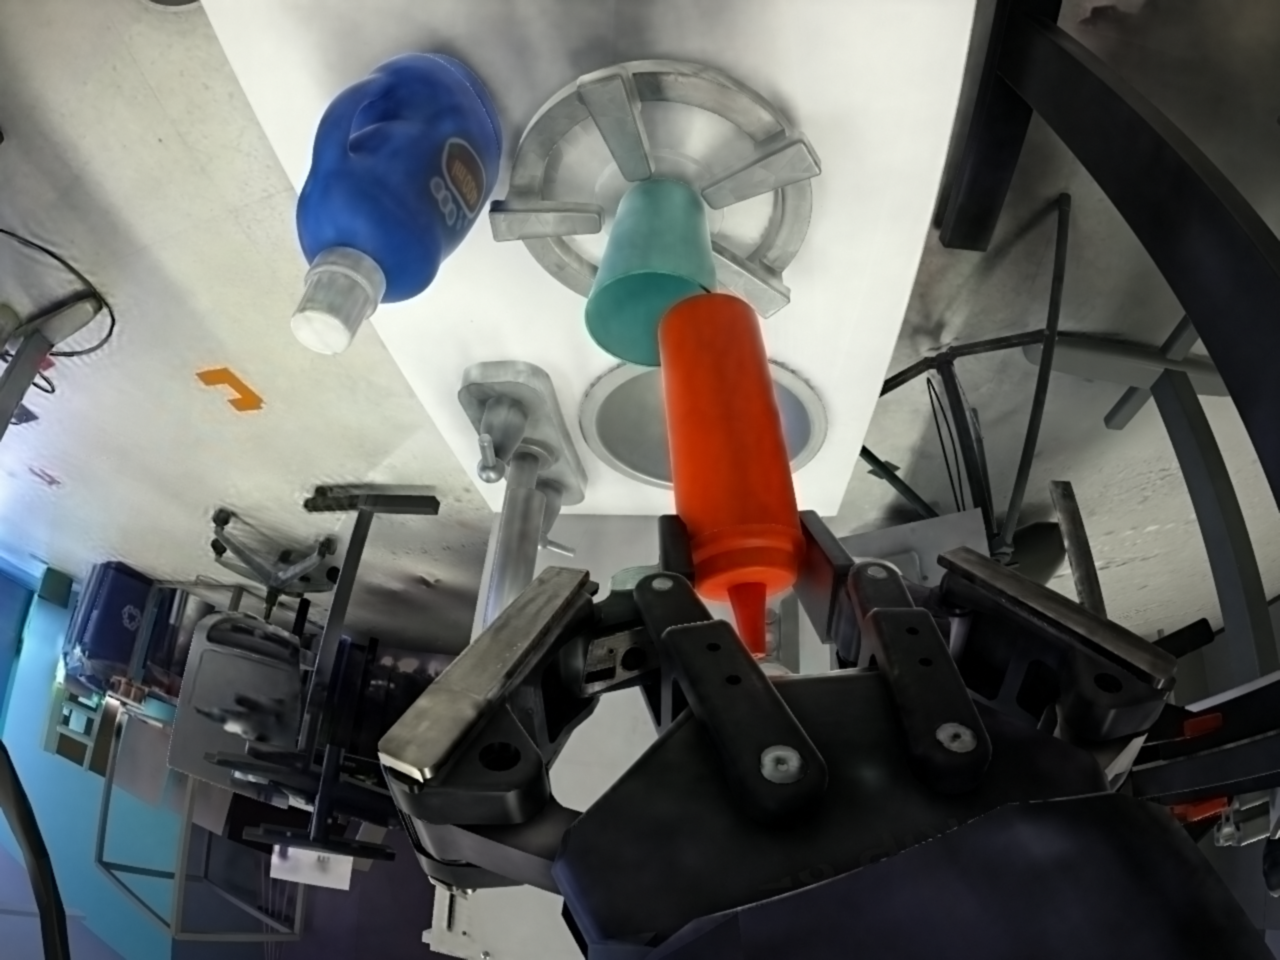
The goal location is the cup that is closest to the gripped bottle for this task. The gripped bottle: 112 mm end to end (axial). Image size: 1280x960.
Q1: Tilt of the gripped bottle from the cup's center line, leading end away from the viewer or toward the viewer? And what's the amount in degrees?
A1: 0 deg
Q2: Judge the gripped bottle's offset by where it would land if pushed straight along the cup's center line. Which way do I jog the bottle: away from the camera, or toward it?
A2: away
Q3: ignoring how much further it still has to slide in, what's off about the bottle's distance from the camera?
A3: it's too close
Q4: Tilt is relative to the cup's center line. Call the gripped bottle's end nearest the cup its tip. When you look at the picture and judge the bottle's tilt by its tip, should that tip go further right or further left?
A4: The tip should go further right.
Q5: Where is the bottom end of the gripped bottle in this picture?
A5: (708, 328)
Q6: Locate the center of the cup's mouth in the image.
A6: (653, 322)
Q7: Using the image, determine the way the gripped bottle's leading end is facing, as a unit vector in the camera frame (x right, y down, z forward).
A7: [-0.05, -0.87, 0.49]
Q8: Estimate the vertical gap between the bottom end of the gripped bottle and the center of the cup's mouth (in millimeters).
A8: 2 mm
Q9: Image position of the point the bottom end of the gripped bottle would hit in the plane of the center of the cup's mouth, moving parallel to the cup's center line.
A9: (708, 323)
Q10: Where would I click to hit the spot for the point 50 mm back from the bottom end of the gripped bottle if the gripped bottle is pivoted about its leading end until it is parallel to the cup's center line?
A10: (707, 449)
